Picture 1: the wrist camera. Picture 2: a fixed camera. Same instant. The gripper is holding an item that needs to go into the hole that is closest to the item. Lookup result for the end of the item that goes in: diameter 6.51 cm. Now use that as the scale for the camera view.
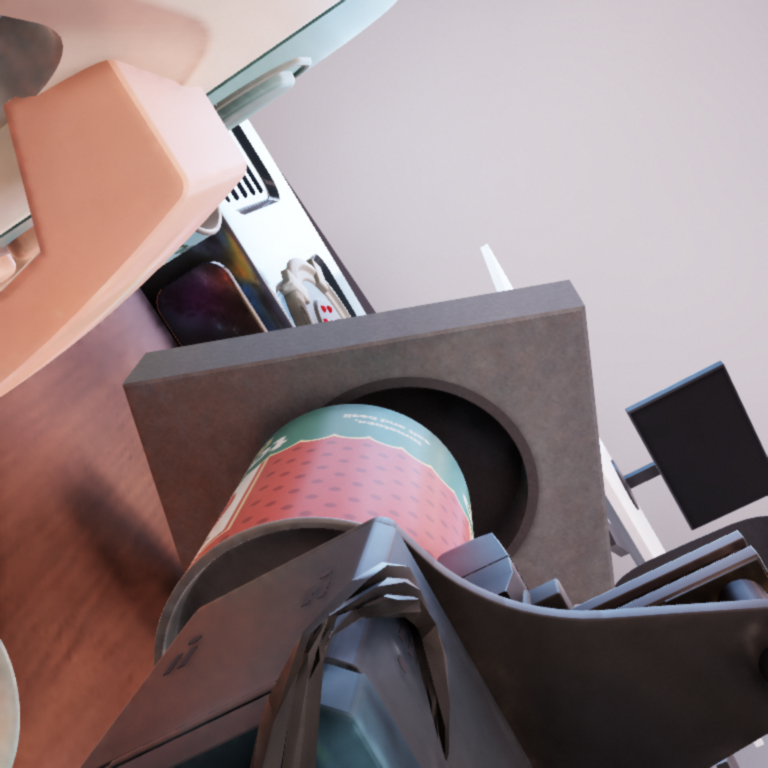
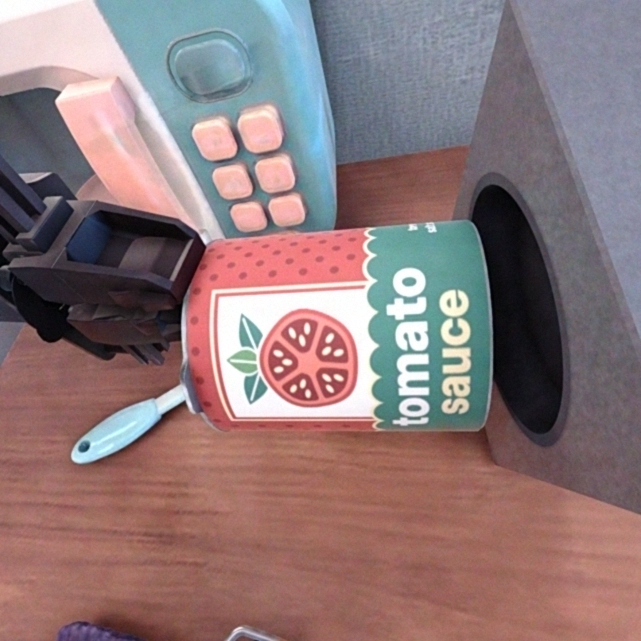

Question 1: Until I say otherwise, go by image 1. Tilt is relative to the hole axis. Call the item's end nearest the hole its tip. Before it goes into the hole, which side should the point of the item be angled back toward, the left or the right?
It should be angled back toward the left.

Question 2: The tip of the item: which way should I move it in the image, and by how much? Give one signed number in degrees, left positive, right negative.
2.3°

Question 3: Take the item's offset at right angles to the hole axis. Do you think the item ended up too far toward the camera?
No

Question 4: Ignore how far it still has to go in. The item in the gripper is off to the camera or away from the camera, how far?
Away from the camera, 2.8 mm.

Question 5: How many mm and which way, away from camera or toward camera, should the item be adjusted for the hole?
2.8 mm toward the camera.

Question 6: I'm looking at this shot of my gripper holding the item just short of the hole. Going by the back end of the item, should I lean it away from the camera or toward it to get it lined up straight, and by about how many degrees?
Away from the camera, 8.4°

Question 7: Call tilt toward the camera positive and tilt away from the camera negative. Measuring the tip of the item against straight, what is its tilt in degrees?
-8.4°

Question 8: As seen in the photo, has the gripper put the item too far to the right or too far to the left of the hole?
It has put it too far to the left.

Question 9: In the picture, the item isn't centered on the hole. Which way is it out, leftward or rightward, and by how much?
Leftward, 15.2 mm

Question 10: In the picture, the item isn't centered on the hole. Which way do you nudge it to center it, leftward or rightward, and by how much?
Rightward, 15.2 mm
